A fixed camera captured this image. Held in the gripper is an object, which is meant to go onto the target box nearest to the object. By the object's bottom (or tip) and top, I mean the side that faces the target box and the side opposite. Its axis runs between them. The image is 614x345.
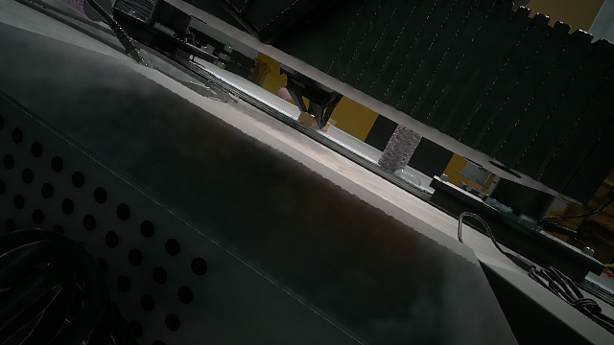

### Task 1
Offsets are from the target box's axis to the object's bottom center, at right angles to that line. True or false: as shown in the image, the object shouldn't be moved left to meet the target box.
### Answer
False
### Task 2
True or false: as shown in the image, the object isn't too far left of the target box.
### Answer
True
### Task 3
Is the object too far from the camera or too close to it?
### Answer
Too far from the camera, by 10.5 mm.
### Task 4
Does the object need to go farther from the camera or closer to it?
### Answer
Closer to the camera, by 10.5 mm.
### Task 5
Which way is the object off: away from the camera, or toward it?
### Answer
away
